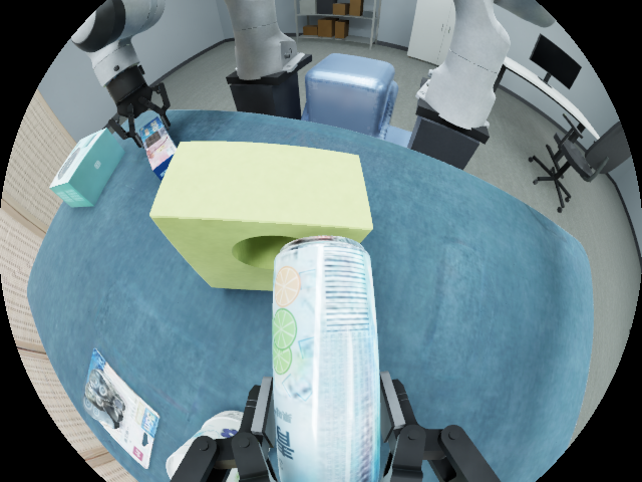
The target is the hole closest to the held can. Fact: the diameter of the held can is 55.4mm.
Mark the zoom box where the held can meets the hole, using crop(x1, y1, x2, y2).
crop(160, 102, 540, 482)
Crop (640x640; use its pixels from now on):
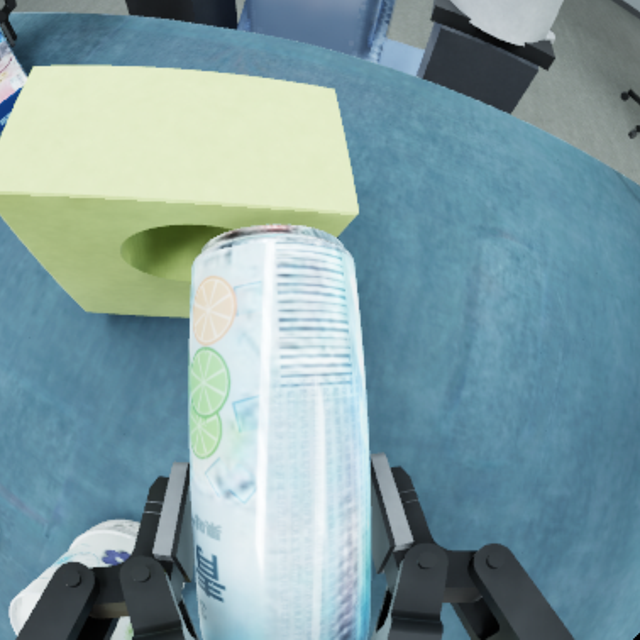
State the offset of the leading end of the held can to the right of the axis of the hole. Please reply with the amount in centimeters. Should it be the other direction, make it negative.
+2.78
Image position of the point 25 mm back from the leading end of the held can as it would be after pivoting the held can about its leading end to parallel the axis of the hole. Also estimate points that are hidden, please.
(276, 325)
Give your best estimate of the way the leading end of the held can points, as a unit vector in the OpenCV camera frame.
[-0.03, -0.91, 0.42]
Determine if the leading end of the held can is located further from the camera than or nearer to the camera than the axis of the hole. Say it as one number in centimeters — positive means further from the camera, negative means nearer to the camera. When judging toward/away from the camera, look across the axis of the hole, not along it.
-0.97
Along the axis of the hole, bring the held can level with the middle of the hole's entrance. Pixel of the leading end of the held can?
(272, 247)
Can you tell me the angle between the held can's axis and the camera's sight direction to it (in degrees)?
69
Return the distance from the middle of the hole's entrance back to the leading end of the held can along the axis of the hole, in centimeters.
0.25
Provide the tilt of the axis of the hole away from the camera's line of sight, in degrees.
69
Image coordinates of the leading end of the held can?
(272, 254)
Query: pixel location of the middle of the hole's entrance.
(195, 258)
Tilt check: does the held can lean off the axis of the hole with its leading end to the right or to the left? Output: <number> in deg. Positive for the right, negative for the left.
+1
